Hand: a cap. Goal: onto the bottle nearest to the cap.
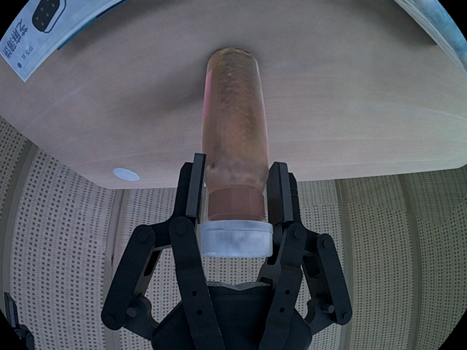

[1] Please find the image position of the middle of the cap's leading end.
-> (236,226)

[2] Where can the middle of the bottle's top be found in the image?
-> (236,220)

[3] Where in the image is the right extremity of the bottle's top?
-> (264,219)

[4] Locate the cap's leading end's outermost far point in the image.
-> (236,231)

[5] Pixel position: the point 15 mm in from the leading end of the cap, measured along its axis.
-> (236,253)

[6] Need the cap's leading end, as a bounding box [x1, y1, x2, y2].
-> [200, 219, 272, 231]

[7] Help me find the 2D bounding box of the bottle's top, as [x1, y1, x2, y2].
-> [207, 213, 264, 224]

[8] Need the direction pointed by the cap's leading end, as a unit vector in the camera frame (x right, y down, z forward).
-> [0.01, -0.90, 0.43]

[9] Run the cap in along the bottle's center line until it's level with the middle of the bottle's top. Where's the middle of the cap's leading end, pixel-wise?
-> (236,218)

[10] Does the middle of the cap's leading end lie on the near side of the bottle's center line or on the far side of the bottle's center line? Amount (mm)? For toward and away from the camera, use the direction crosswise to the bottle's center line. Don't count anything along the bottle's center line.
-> Hard to tell from this view: probably between 16.0 mm to the near side and 2.0 mm to the near side. A closer look or another angle would help.

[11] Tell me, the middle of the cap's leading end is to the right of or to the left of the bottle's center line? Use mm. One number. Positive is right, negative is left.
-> 0.3
